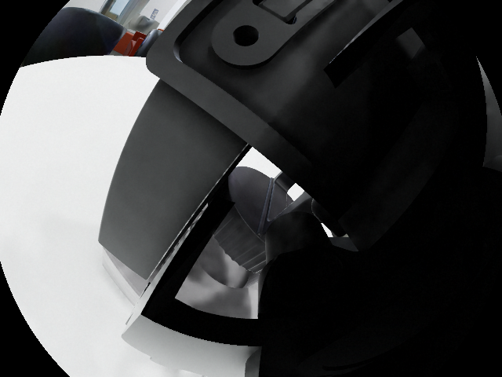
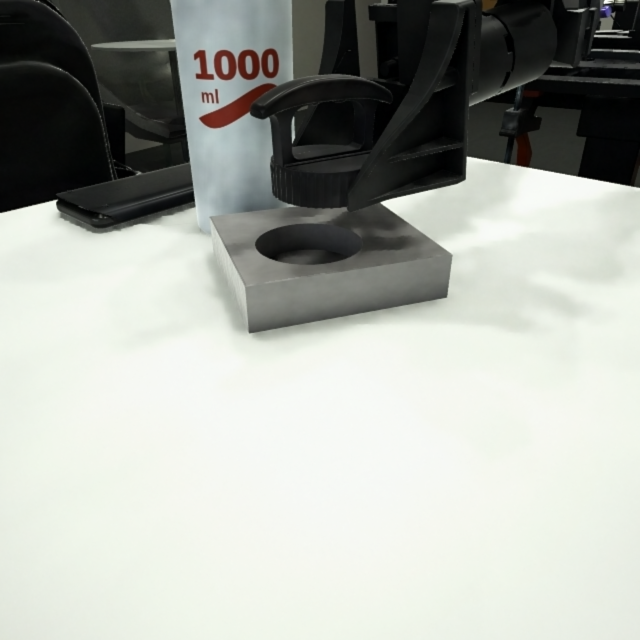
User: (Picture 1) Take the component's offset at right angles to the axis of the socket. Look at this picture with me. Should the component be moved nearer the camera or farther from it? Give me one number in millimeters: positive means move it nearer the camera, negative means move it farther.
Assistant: -10.7 mm

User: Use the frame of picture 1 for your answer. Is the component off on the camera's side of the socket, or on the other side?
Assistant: the camera's side
